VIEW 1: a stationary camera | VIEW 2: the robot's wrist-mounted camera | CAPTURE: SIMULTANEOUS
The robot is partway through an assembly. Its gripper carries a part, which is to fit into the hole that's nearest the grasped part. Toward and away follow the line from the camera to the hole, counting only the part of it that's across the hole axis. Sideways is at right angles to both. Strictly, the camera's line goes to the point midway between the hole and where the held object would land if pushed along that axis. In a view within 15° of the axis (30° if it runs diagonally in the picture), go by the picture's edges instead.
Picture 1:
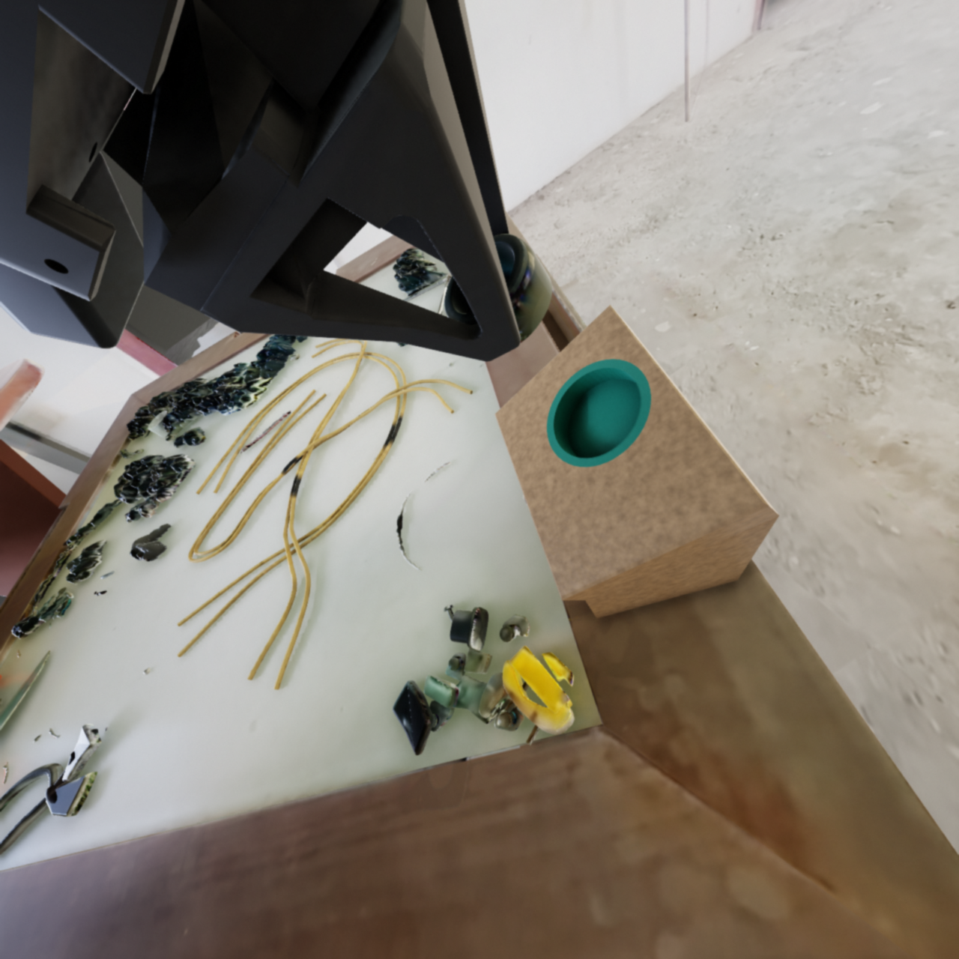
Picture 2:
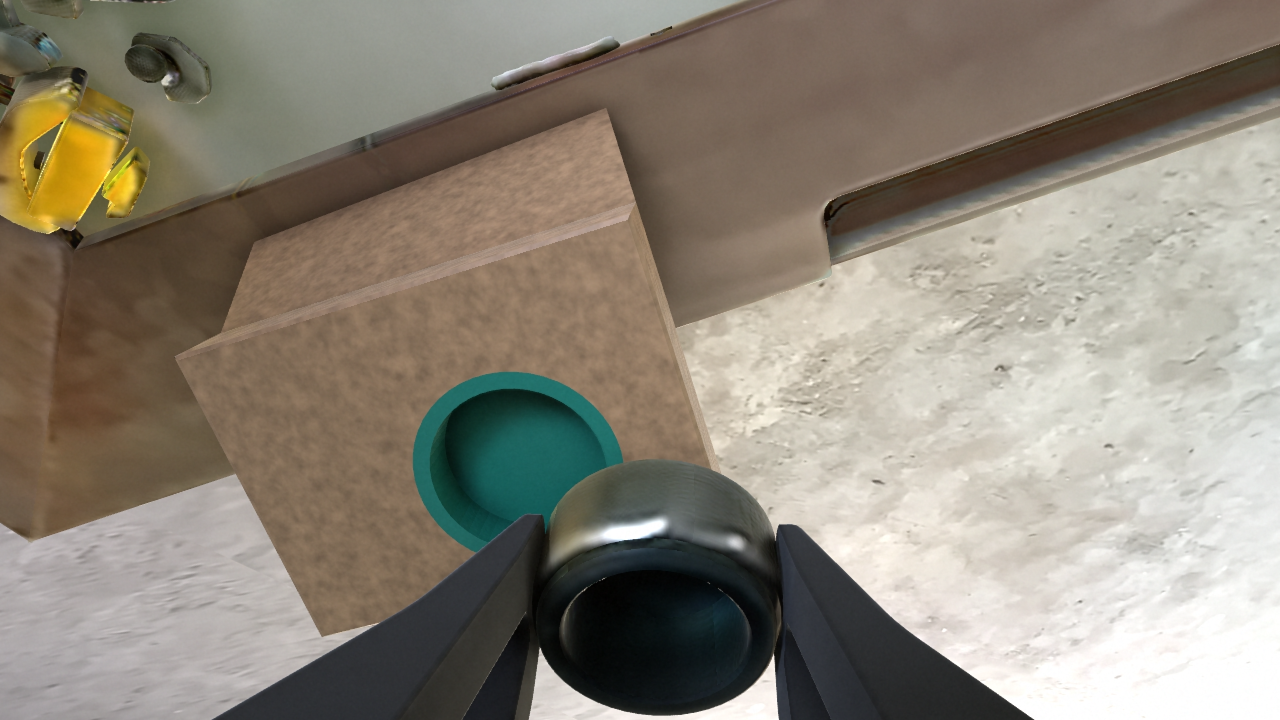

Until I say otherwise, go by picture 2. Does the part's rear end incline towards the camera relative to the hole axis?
No
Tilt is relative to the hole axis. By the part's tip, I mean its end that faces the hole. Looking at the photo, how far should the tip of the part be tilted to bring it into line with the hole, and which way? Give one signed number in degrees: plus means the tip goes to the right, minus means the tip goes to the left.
3°
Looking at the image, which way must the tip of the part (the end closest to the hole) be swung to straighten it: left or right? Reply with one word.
right
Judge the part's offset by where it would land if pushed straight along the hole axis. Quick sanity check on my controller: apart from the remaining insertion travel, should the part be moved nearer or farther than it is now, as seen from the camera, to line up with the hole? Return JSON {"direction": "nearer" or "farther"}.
{"direction": "farther"}
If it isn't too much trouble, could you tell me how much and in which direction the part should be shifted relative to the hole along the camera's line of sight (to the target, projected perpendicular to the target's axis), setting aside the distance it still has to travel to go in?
15 mm away from the camera
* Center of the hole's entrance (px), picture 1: (592, 412)
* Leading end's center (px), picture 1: (508, 312)
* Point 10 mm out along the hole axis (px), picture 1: (579, 403)
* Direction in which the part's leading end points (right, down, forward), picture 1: [0.59, 0.26, 0.77]
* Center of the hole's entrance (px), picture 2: (518, 472)
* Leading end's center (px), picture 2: (659, 547)
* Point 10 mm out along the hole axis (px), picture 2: (507, 495)
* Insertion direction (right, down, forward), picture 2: [0.06, -0.32, 0.94]
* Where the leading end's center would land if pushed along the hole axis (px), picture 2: (666, 441)
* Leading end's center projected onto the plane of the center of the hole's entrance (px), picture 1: (567, 358)
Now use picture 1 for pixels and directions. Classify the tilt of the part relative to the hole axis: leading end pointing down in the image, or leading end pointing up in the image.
Down
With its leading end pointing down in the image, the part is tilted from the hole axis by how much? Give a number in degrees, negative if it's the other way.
+9
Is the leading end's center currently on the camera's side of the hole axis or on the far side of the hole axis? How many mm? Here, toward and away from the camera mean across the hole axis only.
30 mm to the far side
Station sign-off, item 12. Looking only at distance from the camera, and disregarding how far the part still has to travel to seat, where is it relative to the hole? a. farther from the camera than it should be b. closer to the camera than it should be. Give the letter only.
a
